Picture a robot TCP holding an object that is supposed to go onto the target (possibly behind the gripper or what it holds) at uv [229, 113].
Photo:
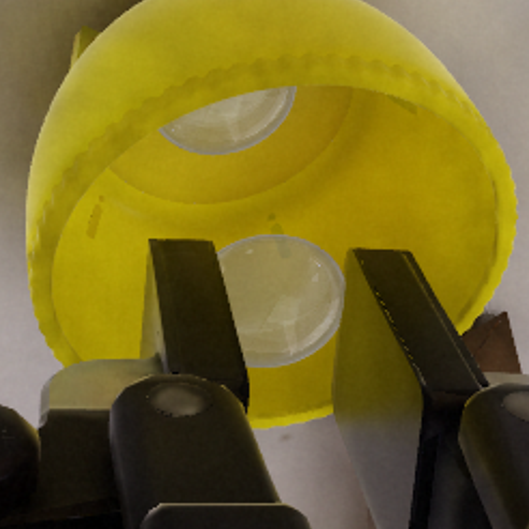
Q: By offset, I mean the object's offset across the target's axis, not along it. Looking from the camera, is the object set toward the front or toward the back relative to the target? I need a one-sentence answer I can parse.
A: It is set toward the back.
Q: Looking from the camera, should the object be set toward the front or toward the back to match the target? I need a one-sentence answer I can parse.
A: It should be set toward the front.
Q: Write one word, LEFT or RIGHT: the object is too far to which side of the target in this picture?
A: LEFT
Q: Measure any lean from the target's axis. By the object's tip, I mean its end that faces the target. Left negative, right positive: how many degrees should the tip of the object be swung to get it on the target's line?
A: -6°
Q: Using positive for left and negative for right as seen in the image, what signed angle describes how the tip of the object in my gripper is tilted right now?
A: -6°
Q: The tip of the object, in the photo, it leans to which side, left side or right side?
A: right
